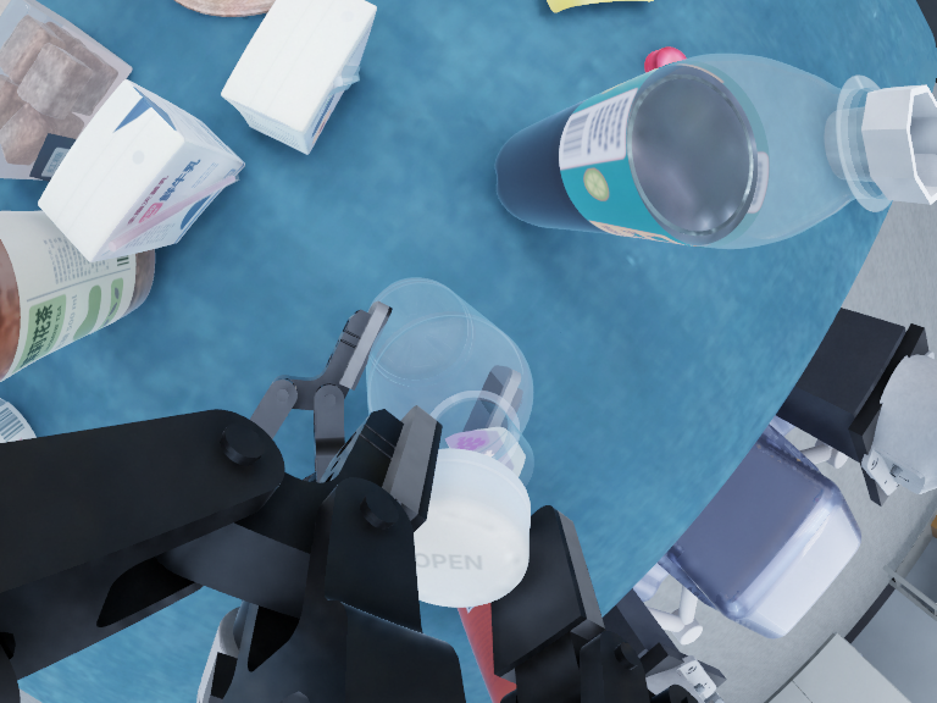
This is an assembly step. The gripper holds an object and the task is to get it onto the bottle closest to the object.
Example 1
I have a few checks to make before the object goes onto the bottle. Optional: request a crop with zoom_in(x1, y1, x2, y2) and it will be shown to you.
zoom_in(230, 280, 580, 630)
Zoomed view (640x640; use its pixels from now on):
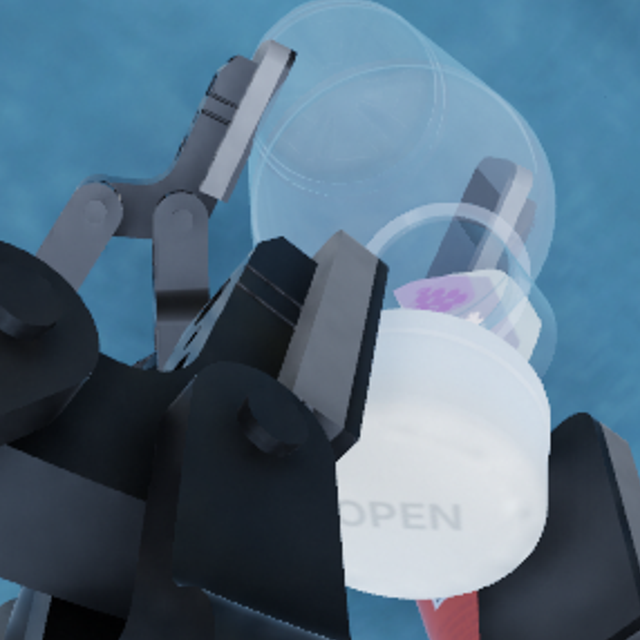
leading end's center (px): (415, 418)
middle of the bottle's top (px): (444, 292)
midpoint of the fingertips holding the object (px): (434, 416)
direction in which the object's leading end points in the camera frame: [0.10, -0.36, 0.93]
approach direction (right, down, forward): [-0.22, -0.27, 0.94]
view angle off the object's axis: 40.7 degrees
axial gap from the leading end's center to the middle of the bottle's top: 35.4 mm
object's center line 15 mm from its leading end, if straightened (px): (442, 492)
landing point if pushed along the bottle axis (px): (371, 294)
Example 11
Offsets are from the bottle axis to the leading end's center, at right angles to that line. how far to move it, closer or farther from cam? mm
farther, 5.1 mm
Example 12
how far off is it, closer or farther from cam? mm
closer, 5.1 mm
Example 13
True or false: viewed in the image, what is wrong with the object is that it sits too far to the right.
False
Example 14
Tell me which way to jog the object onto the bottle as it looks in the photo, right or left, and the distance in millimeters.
Right, 10.9 millimeters
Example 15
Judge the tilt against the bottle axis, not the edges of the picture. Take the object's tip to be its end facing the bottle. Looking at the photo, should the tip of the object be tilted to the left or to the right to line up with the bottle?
To the left.
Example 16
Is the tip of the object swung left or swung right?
It's swung right.
